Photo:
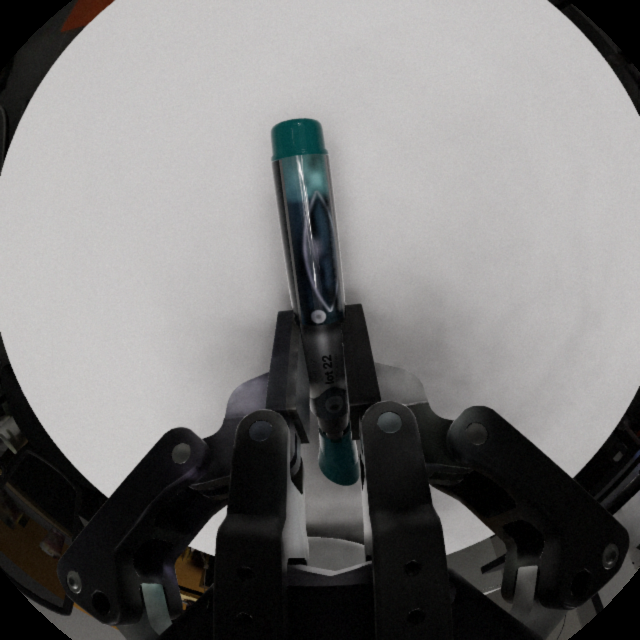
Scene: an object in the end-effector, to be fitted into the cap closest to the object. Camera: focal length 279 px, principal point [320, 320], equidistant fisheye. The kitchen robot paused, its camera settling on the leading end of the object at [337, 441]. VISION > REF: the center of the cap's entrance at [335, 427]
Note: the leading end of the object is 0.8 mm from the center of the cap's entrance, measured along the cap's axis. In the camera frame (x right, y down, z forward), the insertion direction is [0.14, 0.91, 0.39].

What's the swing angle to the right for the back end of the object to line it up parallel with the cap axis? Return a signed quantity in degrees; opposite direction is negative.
-1.2

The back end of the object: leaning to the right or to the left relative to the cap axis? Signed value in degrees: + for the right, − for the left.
+1.2

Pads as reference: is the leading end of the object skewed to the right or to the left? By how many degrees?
0.3° right

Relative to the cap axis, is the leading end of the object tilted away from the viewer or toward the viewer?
away

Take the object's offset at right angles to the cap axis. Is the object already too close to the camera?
Yes

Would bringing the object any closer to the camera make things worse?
Yes
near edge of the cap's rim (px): [337, 437]
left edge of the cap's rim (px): [321, 429]
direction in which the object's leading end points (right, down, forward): [0.11, 0.88, 0.46]
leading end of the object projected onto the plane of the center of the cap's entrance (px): [337, 442]
